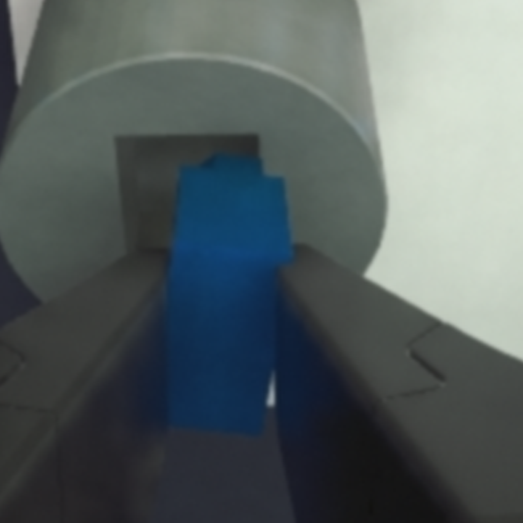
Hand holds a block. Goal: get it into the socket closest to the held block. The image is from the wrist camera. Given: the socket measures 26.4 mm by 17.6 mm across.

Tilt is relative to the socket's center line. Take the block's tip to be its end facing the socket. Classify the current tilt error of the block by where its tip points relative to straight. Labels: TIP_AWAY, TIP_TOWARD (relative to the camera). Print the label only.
TIP_AWAY
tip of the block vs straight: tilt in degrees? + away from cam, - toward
+15°
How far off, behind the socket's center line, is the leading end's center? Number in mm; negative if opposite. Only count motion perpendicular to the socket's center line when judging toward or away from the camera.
-2.7
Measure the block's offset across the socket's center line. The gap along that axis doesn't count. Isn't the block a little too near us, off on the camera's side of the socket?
Yes
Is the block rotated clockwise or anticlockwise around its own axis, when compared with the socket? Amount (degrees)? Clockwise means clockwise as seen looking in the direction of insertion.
Clockwise, 10°
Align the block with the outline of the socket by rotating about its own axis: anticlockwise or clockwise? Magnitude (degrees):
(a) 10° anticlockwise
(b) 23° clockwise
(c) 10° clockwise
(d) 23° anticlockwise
a
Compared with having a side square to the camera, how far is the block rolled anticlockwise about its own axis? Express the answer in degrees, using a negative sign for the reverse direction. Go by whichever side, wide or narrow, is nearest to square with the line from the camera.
-9
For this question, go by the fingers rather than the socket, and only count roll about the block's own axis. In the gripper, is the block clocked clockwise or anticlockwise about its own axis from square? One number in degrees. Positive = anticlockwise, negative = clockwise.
-9
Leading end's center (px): (220, 216)
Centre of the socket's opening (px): (191, 217)
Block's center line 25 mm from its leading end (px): (219, 334)
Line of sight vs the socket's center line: 43°
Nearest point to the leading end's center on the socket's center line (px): (190, 232)
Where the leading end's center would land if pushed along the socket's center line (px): (220, 201)
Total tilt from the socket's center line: 15°
